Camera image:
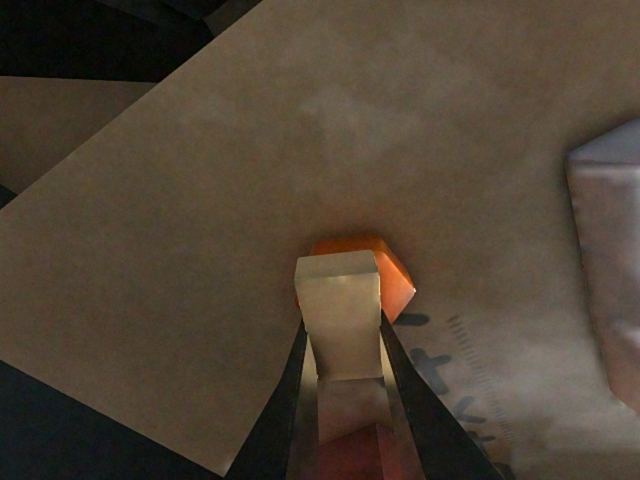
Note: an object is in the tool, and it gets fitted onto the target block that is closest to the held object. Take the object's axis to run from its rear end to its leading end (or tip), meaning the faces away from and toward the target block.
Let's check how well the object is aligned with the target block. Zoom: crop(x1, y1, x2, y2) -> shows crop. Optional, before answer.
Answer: crop(240, 200, 470, 430)
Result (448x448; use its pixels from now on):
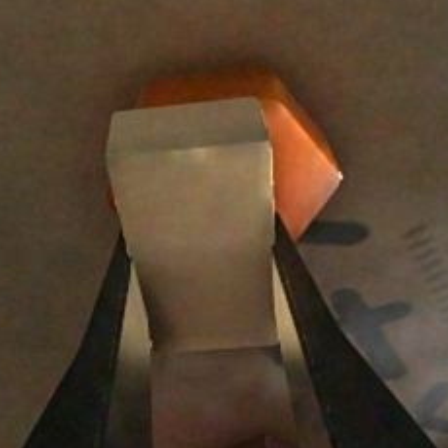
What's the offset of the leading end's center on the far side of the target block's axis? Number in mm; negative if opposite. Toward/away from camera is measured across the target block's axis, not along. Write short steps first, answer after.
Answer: Leading end at (198, 209), target block at (221, 191)
Gap along the axis ≈ 3.0 mm
Pushed straight on, it lands at (198, 200)
Its miss has a component of 6.7 px away from the camera
Scale that way ≈ 3.24 px/mm
Offset = 6.7 / 3.24 = 2.1 mm
Answer: 2.1
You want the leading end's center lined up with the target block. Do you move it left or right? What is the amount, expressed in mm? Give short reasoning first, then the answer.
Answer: Leading end at (198, 209), target block at (221, 191)
Gap along the axis ≈ 3.0 mm
Pushed straight on, it lands at (198, 200)
Its miss has a component of 24.0 px left
Scale that way ≈ 4.4 px/mm
Offset = 24.0 / 4.4 = 5.5 mm
Answer: Right, 5.5 mm
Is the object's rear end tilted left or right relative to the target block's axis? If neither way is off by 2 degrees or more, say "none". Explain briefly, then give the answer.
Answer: Leading end at (198, 209)
10 mm back along its center line: (201, 244)
If it were straight, that would be at (201, 245)
The difference has a component of 0.3 px right
At about 4.84 px/mm, that's 0.3 / 4.84 = 0.1 mm
Its rear end leans asin(0.1 / 10) = 1° that way, so its leading end points left
Answer: none
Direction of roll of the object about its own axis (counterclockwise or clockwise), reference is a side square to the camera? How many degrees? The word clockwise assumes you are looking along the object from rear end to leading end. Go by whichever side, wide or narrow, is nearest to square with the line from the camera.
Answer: Counterclockwise, 3 degrees
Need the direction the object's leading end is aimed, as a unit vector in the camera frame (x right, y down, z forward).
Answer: [0.02, -0.49, 0.87]
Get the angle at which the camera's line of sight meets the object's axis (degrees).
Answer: 45 degrees
